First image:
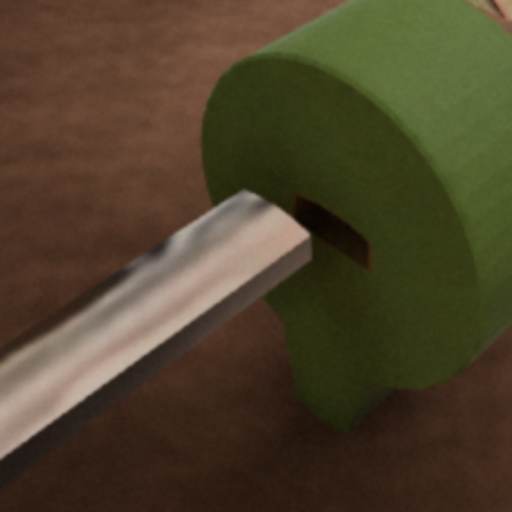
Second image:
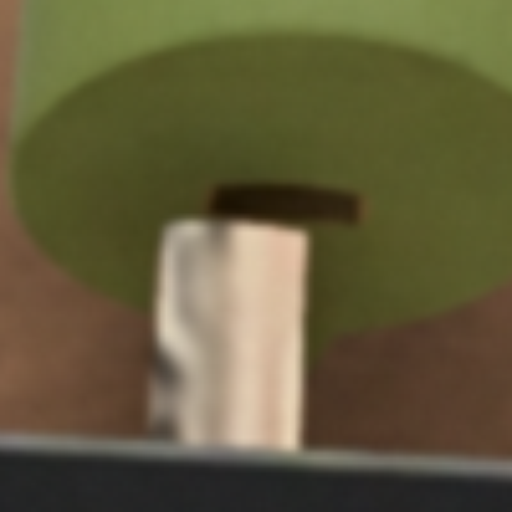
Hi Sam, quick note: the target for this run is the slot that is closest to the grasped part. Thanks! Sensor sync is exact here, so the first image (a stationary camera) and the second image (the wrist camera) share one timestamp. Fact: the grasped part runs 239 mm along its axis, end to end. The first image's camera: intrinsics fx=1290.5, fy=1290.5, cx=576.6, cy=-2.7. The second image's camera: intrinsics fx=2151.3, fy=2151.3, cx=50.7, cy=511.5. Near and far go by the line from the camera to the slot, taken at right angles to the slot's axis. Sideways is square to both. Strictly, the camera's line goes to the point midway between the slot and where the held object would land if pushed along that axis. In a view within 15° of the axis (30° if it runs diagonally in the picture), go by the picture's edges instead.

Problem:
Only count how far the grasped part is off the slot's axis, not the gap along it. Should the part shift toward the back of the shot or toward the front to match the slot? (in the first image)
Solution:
Toward the front

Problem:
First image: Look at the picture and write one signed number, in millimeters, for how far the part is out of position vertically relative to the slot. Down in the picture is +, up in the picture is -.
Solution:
-5.1 mm

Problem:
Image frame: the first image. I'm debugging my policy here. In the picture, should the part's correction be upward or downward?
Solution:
Downward

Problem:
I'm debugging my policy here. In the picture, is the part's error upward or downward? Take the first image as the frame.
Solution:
Upward
